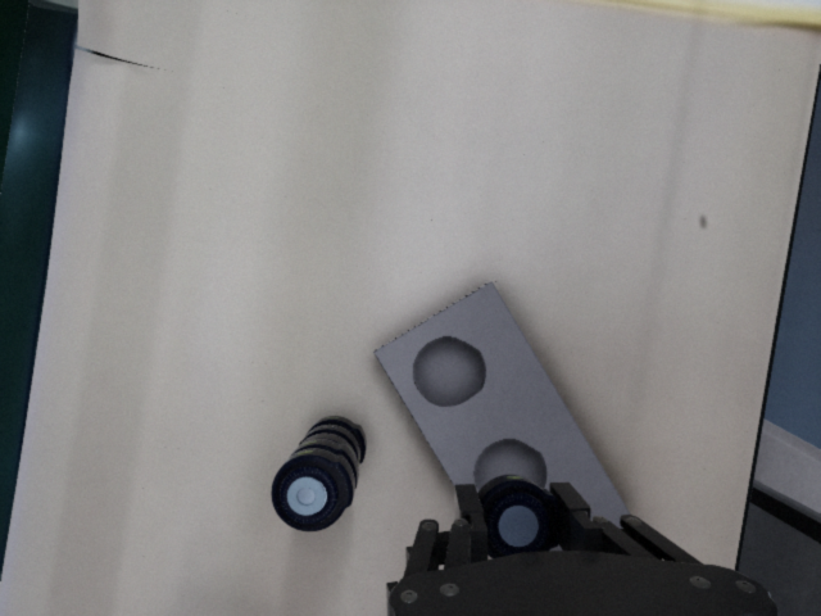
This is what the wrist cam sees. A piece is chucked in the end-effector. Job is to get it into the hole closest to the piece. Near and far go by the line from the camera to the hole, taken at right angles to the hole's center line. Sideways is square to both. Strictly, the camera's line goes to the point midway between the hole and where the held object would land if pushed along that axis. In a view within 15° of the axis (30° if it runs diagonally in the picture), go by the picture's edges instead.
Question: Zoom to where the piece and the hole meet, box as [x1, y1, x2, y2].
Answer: [360, 360, 610, 610]
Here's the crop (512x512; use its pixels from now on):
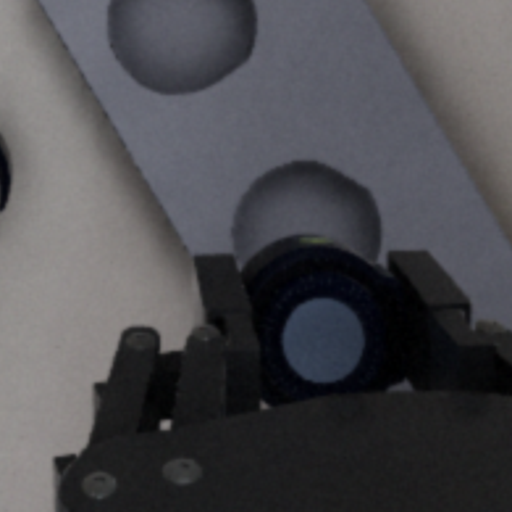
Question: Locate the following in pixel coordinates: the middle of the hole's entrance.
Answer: (307, 232)
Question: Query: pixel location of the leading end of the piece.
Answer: (312, 316)
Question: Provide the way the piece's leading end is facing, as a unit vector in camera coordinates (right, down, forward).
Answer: [-0.02, 0.07, 1.00]
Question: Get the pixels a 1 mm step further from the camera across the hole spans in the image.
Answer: 4.1
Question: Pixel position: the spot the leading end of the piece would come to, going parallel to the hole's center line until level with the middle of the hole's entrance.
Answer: (257, 204)
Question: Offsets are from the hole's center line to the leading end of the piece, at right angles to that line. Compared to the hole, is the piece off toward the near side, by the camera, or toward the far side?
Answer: Toward the near side, 11.7 mm.
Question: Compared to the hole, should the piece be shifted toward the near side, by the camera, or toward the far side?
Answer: Toward the far side, 11.7 mm.
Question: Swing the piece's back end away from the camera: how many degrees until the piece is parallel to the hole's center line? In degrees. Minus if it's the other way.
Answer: 4
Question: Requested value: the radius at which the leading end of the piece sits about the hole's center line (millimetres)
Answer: 13.7 mm
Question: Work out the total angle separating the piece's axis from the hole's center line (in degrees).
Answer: 5°
